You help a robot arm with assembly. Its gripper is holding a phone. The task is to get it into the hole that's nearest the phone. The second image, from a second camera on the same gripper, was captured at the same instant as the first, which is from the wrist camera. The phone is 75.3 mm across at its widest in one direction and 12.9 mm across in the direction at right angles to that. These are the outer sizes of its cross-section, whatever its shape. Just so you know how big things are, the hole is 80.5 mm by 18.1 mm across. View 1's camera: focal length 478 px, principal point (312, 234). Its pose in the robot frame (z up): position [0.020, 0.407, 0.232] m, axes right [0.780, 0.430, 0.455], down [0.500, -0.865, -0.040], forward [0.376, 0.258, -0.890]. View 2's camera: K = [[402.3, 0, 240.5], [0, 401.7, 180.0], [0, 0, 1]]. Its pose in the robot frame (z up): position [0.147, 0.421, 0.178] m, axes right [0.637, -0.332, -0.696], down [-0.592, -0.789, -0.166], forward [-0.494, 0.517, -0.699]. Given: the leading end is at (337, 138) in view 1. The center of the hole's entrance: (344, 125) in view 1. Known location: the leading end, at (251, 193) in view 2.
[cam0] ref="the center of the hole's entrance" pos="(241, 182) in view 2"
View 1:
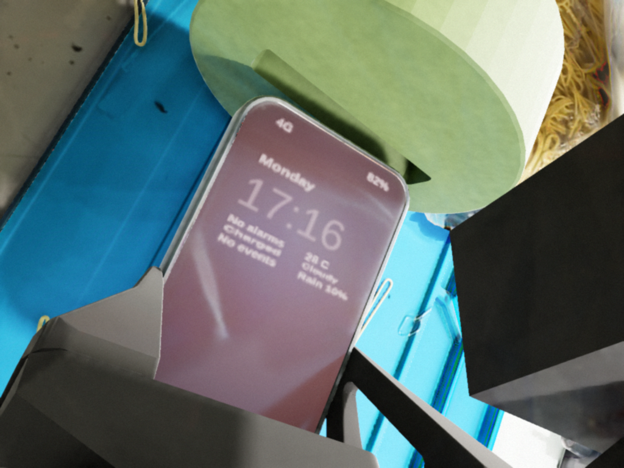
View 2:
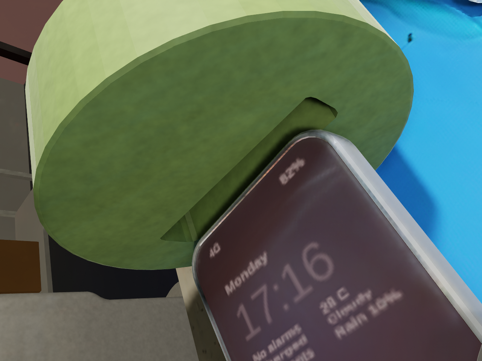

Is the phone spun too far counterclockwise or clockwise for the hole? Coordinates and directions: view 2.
Counterclockwise
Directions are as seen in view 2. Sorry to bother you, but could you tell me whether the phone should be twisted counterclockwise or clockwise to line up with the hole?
Clockwise
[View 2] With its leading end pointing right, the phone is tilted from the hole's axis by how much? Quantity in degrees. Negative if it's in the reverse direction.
-5
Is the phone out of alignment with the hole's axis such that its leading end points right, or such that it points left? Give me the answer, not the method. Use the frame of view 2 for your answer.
Left
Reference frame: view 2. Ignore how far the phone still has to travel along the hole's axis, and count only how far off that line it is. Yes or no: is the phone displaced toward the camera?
No
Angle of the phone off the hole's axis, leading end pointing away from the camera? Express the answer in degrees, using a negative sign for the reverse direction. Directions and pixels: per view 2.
0
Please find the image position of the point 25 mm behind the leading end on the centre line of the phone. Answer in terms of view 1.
(311, 196)
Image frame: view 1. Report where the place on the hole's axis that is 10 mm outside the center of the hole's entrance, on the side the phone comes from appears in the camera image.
(333, 146)
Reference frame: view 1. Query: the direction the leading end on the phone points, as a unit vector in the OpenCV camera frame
[0.39, -0.90, 0.18]
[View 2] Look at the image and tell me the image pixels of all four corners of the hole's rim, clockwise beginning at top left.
(158, 240), (309, 94), (342, 112), (194, 242)
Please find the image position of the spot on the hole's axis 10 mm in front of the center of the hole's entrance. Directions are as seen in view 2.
(251, 205)
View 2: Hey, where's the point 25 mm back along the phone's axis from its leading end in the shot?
(285, 254)
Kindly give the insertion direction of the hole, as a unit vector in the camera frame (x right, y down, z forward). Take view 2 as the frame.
[-0.33, -0.79, 0.52]
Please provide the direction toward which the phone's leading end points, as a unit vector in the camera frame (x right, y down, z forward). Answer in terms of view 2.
[-0.41, -0.75, 0.52]
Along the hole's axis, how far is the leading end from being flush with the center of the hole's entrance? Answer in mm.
5.0 mm
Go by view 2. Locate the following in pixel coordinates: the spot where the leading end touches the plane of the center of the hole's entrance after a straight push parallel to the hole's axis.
(246, 182)
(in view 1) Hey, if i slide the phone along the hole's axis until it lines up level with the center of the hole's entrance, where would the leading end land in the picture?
(342, 127)
